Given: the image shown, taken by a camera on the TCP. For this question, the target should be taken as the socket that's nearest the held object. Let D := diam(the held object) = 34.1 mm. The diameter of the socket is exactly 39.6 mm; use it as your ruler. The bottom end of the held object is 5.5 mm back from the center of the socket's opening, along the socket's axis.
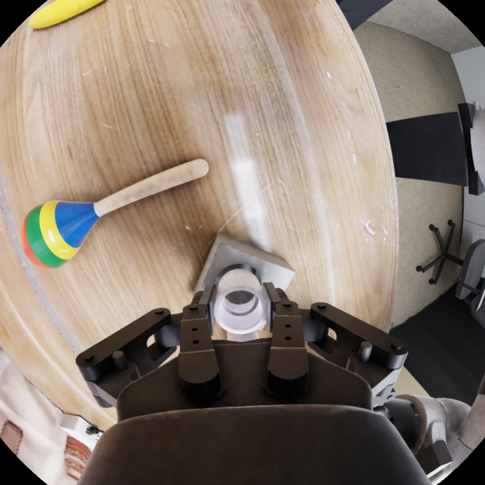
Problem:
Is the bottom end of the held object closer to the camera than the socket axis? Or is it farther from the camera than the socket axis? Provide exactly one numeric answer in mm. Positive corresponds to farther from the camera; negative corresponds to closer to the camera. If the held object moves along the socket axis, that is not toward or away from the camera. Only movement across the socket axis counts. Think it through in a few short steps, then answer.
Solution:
Leading end at (239, 288), socket at (238, 285)
Gap along the axis ≈ 5.5 mm
Pushed straight in, it lands at (238, 285)
Its miss has a component of 0.1 px farther from the camera
Scale that way ≈ 1.04 px/mm
Offset = 0.1 / 1.04 = 0.1 mm
Answer: +0.1
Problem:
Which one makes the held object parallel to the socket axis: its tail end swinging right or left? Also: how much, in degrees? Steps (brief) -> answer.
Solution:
Leading end at (239, 288)
30 mm back along its center line: (240, 302)
If it were straight, that would be at (244, 309)
The difference has a component of 2.5 px left
At about 1.46 px/mm, that's 2.5 / 1.46 = 1.7 mm
Its tail end leans asin(1.7 / 30) = 3° that way, so its leading end points right
Answer: 3° right
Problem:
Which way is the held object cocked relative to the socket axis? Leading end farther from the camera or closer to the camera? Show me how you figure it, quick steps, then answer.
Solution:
If it were straight, the held object would be seen about 30° from end-on
It's seen about 19° from end-on
Its tail end leans 30 - 19 = 11° closer to the camera, so its leading end points farther from the camera
Answer: farther
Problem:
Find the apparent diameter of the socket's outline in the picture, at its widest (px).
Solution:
47
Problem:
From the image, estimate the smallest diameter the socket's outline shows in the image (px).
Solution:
41
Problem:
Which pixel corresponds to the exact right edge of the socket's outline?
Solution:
(261, 279)
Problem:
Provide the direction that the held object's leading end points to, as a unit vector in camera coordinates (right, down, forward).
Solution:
[-0.04, -0.11, 0.99]
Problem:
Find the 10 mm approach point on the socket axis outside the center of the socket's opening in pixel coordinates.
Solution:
(240, 291)
